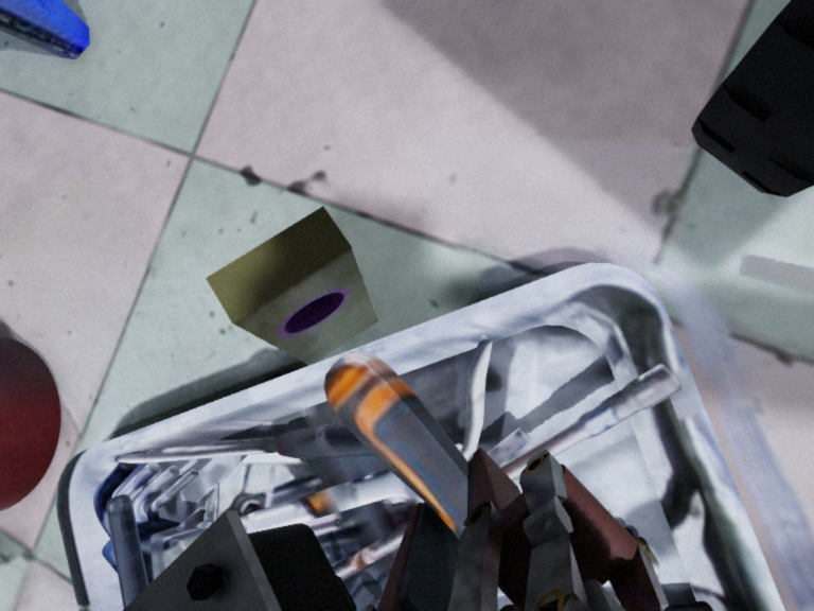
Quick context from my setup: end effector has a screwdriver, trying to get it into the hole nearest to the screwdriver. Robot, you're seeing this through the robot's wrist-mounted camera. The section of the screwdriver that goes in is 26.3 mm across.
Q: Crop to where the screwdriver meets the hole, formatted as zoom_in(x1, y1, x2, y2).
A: zoom_in(180, 221, 570, 611)
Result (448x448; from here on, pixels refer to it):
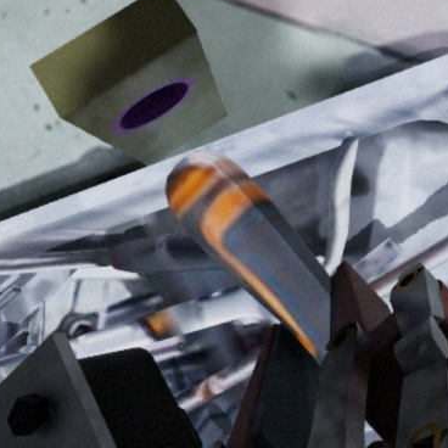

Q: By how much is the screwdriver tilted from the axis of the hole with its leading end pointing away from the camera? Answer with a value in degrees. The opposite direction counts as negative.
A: -5

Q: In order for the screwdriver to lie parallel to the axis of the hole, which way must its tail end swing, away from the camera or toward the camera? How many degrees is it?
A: 5° toward

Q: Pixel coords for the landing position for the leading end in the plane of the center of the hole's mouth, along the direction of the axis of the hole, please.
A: [144, 105]

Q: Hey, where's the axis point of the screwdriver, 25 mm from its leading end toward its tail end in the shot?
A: [229, 215]

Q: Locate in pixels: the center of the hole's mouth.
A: [154, 106]

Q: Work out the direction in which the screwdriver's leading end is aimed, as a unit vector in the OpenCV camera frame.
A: [-0.69, -0.72, 0.11]

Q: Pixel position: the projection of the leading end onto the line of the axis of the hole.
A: [190, 160]

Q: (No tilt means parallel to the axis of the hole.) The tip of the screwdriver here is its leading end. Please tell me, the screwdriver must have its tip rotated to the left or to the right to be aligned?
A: To the right.

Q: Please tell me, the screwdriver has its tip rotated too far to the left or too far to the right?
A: Too far to the left.

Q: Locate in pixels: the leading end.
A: [180, 161]

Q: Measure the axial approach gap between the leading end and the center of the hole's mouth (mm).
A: 24.4

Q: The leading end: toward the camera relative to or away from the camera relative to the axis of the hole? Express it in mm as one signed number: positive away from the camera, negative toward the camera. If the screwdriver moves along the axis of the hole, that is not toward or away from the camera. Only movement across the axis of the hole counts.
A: -7.3

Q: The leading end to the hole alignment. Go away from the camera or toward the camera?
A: Away

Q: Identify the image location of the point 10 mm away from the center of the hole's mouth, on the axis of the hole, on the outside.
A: [169, 128]

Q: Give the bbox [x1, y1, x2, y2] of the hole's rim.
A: [119, 82, 188, 129]

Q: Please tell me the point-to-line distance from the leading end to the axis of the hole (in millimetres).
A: 7.9
